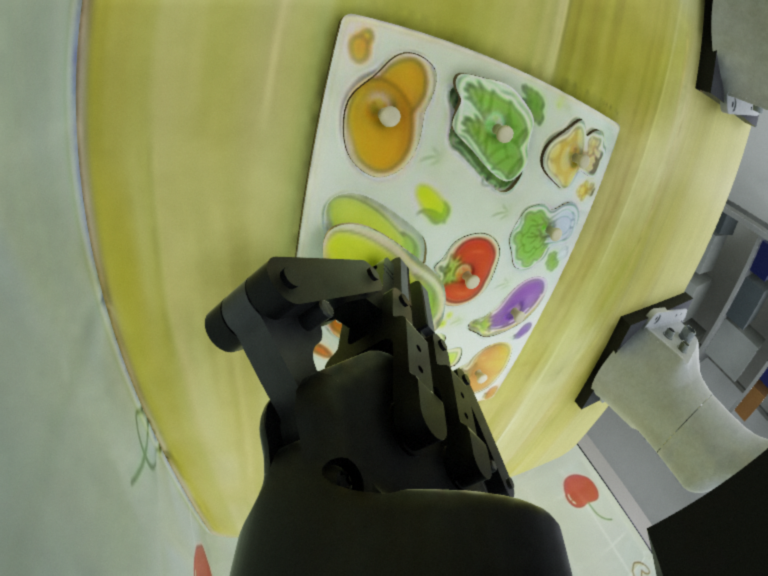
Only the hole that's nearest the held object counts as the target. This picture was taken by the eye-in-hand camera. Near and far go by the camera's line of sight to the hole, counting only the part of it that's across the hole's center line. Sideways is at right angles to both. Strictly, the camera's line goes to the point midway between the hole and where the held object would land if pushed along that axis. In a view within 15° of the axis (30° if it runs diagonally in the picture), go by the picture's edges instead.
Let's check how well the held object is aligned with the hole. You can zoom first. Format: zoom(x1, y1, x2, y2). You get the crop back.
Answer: zoom(260, 160, 480, 380)
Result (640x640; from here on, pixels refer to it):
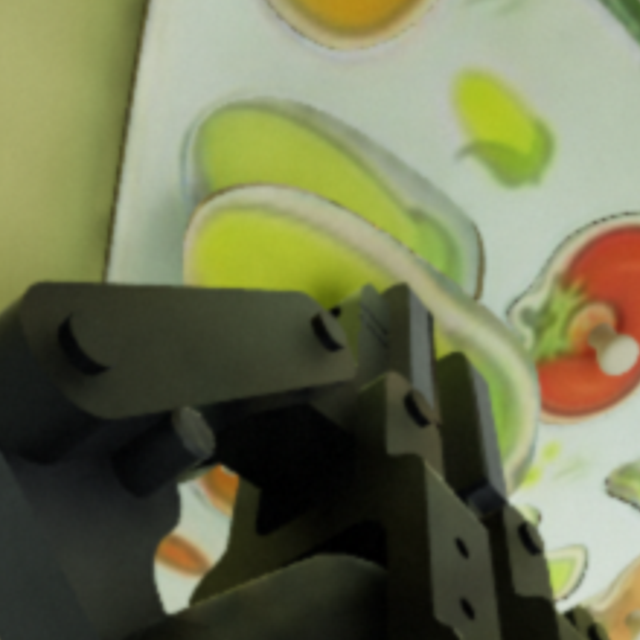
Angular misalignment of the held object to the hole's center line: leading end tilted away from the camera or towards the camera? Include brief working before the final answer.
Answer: If it were straight, the held object would be seen about 39° from end-on
It's seen about 26° from end-on
Its tail end leans 39 - 26 = 13° towards the camera, so its leading end points away from the camera
Answer: away
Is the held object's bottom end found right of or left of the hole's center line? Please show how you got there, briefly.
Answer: Leading end at [361, 367], hole at [340, 252]
Gap along the axis ≈ 35.7 mm
Pushed straight in, it lands at [308, 273]
Its miss has a component of 38.1 px left
Scale that way ≈ 4.8 px/mm
Offset = 38.1 / 4.8 = 7.9 mm
Answer: left
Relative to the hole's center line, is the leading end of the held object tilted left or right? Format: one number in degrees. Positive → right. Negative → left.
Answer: 1
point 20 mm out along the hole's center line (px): [371, 300]
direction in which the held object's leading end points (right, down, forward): [-0.19, -0.40, 0.90]
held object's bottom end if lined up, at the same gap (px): [398, 343]
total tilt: 13 degrees
